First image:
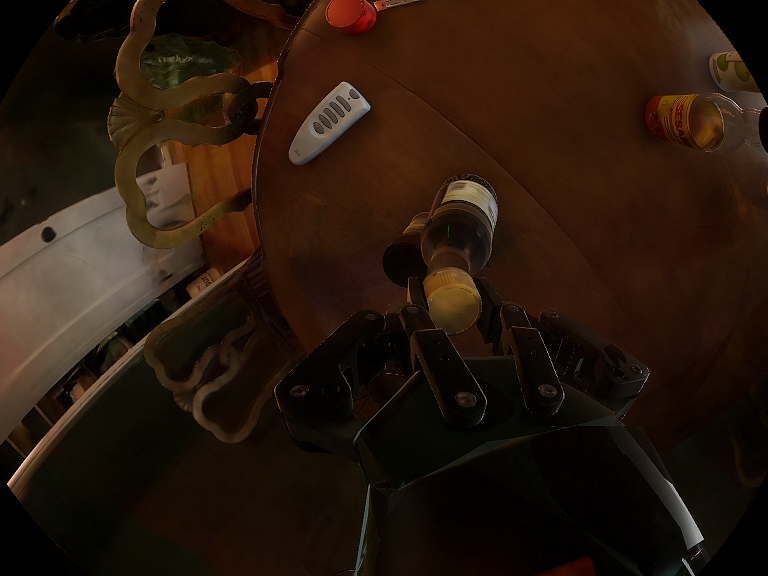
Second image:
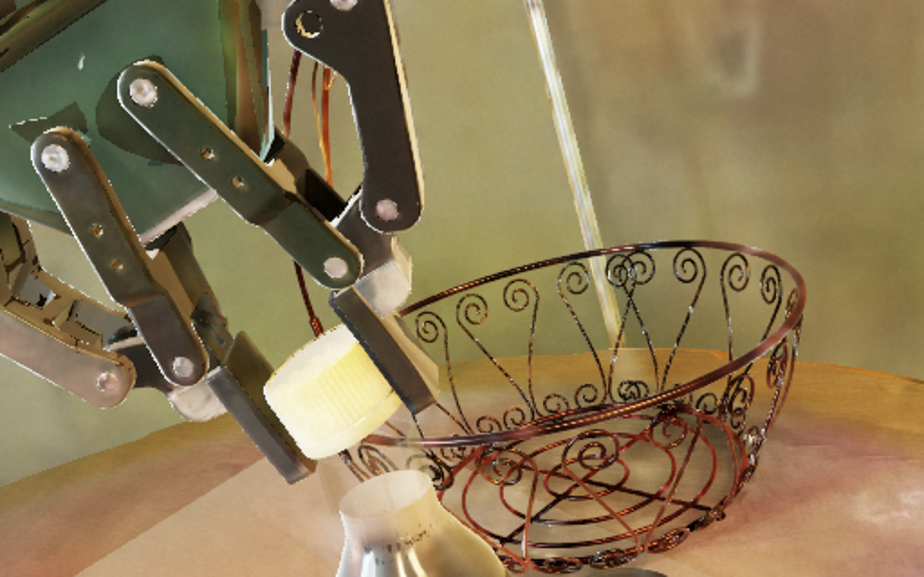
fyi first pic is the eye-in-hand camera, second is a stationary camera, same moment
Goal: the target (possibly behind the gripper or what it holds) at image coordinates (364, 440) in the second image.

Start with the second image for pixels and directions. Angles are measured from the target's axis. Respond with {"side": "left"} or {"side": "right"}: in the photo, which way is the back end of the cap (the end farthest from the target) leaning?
{"side": "left"}
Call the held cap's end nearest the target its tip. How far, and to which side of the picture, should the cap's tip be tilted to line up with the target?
16° to the left
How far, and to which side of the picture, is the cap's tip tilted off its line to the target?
16° to the right
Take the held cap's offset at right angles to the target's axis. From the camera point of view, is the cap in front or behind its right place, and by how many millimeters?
Behind, 3.5 mm
